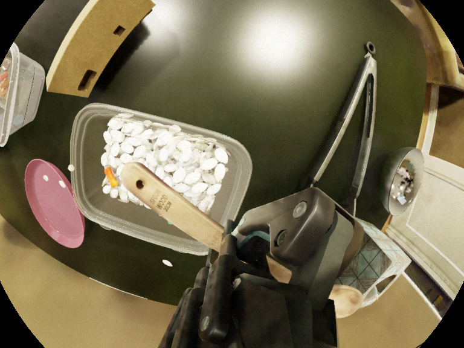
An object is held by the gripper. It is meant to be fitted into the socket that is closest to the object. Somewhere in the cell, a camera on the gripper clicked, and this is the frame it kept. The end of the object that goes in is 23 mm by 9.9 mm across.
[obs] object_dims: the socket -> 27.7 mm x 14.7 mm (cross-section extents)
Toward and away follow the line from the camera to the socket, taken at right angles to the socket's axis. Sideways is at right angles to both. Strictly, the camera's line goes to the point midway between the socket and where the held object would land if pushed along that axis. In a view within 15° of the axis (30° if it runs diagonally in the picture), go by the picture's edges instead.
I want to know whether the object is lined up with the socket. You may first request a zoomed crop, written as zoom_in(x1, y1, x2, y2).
zoom_in(50, 40, 300, 290)
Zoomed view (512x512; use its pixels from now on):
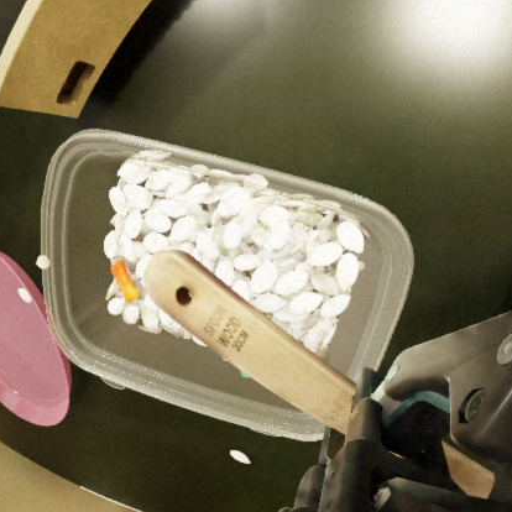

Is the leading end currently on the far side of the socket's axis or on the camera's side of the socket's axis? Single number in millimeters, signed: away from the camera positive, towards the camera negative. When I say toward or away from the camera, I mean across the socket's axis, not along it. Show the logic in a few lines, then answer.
Leading end at (152, 262), socket at (75, 84)
Gap along the axis ≈ 125.3 mm
Pushed straight in, it lands at (67, 93)
Its miss has a component of 4.3 px away from the camera
Scale that way ≈ 1.35 px/mm
Offset = 4.3 / 1.35 = 3.2 mm
Answer: 3.2

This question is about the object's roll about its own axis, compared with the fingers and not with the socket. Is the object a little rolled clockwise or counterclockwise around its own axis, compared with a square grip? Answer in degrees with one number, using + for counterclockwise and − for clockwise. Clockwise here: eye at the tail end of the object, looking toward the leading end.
2

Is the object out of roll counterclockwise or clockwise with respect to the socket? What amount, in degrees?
clockwise, 9°

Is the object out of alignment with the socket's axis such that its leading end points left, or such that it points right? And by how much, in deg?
left, 15°
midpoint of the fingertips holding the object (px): (367, 403)
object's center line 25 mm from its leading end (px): (198, 301)
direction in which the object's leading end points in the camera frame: [-0.81, -0.58, -0.06]
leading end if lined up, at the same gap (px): (162, 250)
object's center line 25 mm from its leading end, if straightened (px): (185, 313)
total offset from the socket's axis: 6.7 mm
